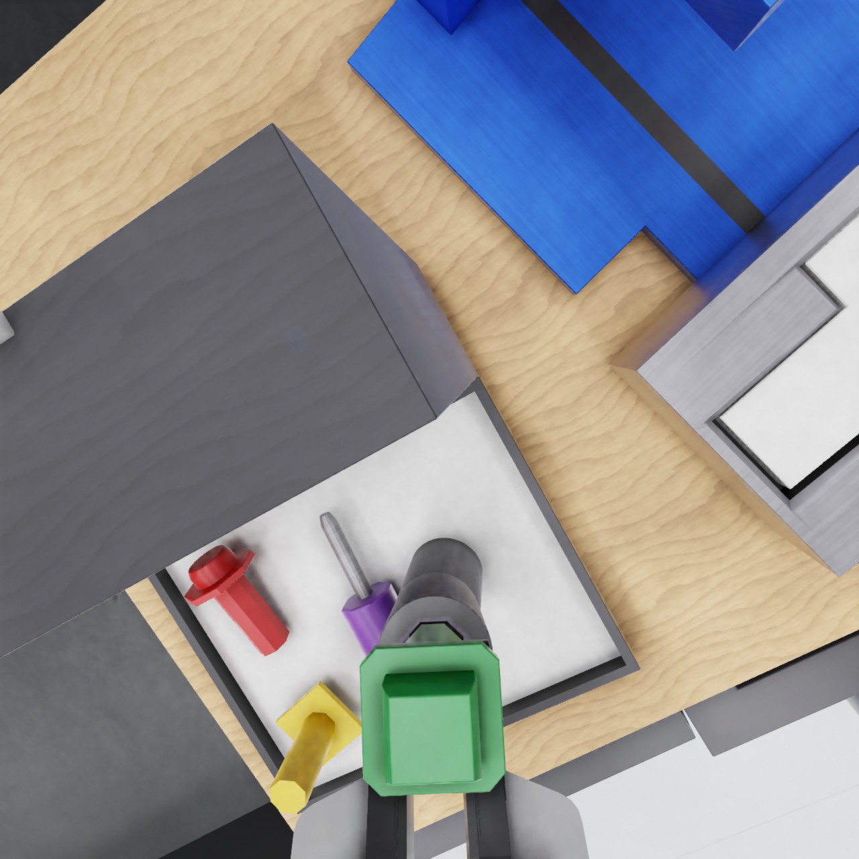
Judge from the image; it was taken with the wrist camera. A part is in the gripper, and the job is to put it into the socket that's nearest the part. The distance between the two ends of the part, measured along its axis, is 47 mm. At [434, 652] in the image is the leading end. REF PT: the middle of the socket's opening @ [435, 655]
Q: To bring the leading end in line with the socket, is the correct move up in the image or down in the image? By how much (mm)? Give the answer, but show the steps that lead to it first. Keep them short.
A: Leading end at [434, 652], socket at [435, 655]
Gap along the axis ≈ 10.4 mm
Pushed straight in, it lands at [434, 641]
Its miss has a component of 13.5 px up in the image
Scale that way ≈ 4.15 px/mm
Offset = 13.5 / 4.15 = 3.3 mm
Answer: Down, 3.3 mm
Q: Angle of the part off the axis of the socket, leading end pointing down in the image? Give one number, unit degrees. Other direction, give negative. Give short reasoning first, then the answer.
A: Leading end at [434, 652]
30 mm back along its center line: [432, 699]
If it were straight, that would be at [432, 696]
The difference has a component of 3.3 px down in the image
At about 5.84 px/mm, that's 3.3 / 5.84 = 0.6 mm
Its back end leans asin(0.6 / 30) = 1° that way, so its leading end points up in the image
Answer: -1
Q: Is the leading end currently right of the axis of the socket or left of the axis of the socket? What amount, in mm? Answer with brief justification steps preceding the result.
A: Leading end at [434, 652], socket at [435, 655]
Gap along the axis ≈ 10.4 mm
Pushed straight in, it lands at [434, 641]
Its miss has a component of 0.5 px left
Scale that way ≈ 3.98 px/mm
Offset = 0.5 / 3.98 = 0.1 mm
Answer: Left, 0.1 mm
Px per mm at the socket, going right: 4.0
